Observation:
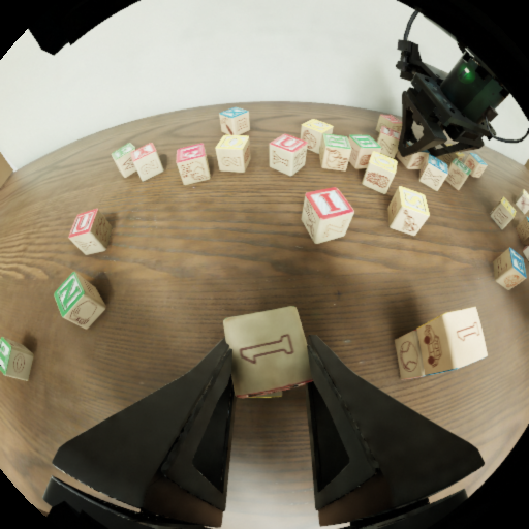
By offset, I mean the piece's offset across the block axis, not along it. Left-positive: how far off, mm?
-7.4 mm
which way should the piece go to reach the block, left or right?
left
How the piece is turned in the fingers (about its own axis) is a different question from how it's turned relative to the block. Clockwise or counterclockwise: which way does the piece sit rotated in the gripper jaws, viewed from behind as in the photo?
Counterclockwise
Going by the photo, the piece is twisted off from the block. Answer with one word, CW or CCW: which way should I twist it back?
CW
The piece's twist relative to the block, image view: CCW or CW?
CCW
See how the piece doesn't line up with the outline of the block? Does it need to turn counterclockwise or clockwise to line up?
clockwise
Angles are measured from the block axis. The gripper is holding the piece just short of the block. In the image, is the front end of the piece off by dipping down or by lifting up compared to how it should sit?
down
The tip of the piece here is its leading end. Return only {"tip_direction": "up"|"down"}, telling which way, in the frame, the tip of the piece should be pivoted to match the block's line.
{"tip_direction": "up"}
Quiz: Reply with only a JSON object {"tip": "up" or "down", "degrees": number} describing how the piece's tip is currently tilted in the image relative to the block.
{"tip": "down", "degrees": 4}
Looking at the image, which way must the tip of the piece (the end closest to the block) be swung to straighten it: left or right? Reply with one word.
right
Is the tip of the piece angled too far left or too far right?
Too far left
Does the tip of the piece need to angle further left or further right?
Further right
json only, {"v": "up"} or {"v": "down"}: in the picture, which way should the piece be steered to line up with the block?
{"v": "down"}
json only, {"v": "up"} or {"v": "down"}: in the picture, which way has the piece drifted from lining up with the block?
{"v": "up"}
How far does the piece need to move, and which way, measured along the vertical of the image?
2.5 mm toward the bottom
